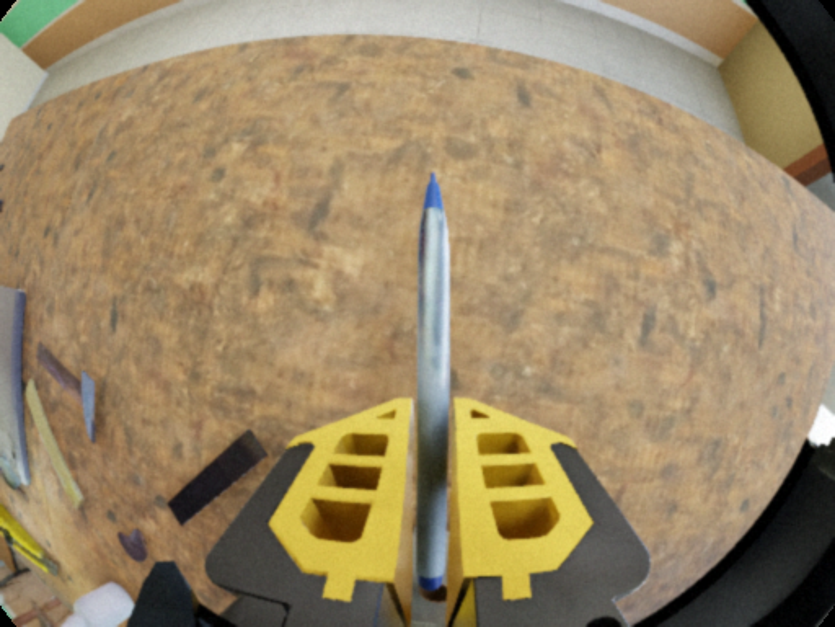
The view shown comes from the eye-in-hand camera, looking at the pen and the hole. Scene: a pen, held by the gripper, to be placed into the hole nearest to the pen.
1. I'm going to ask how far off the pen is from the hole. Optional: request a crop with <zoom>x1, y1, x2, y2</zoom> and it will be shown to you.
<zoom>340, 457, 510, 627</zoom>
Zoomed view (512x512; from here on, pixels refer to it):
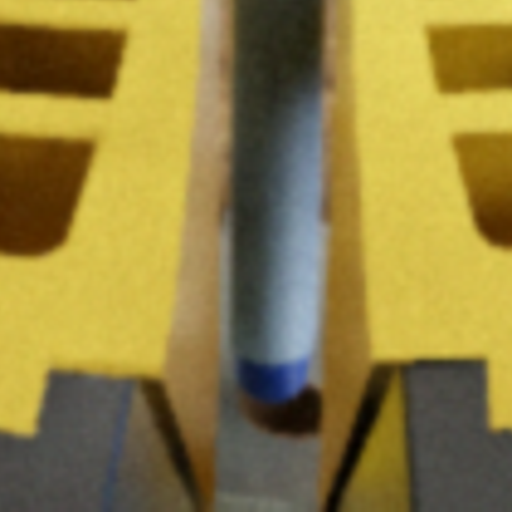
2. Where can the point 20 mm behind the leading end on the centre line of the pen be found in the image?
x=274, y=247
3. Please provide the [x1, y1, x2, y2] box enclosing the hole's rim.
[243, 380, 335, 436]
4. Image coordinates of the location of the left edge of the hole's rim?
x=243, y=397
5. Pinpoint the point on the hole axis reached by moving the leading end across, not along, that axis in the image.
x=293, y=393
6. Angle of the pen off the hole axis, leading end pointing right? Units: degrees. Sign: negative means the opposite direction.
9.1
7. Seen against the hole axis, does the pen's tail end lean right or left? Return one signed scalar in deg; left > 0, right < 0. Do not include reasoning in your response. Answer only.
9.1
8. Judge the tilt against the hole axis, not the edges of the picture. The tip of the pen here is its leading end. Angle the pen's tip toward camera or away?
toward
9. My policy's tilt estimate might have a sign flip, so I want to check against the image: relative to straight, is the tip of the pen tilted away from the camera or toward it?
The tip is tilted away from the camera.
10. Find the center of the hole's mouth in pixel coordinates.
x=289, y=407
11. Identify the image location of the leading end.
x=270, y=386
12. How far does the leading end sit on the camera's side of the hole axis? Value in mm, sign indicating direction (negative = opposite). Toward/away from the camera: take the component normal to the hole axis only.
-0.4
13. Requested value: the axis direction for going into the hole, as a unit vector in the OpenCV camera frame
[-0.17, 0.98, -0.09]
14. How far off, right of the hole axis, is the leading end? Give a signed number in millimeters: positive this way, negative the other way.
-2.7
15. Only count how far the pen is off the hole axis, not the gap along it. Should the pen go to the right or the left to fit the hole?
It should go to the right.
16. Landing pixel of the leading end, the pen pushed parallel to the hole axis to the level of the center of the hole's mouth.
x=267, y=400
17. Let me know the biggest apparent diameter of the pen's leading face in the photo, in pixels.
70
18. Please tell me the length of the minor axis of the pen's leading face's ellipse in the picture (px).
41
